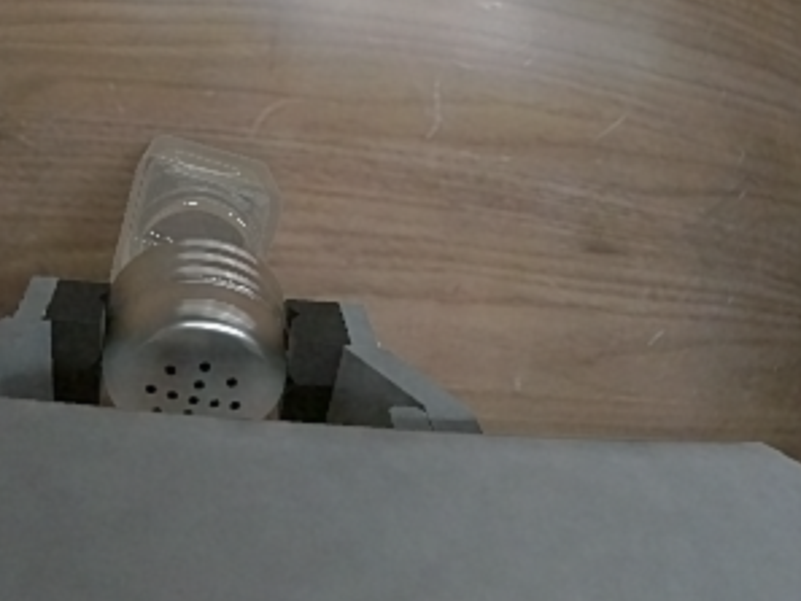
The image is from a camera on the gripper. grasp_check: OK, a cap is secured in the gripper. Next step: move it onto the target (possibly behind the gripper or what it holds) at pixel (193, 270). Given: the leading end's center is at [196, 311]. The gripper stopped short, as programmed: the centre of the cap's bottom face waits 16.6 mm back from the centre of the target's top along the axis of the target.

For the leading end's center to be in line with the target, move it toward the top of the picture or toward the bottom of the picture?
up
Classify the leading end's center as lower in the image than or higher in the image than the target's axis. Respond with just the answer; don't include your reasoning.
lower
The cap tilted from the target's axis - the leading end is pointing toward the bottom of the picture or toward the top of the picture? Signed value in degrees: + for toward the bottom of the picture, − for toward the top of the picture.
-22
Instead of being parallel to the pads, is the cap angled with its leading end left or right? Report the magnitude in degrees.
1 degree left
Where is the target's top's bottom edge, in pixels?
[192, 339]
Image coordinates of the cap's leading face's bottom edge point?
[195, 374]
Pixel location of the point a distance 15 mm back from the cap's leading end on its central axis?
[194, 368]
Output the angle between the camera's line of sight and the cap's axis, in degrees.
39
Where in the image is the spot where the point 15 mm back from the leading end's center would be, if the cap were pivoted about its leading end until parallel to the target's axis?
[195, 339]
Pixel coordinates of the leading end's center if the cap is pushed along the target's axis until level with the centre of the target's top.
[197, 288]
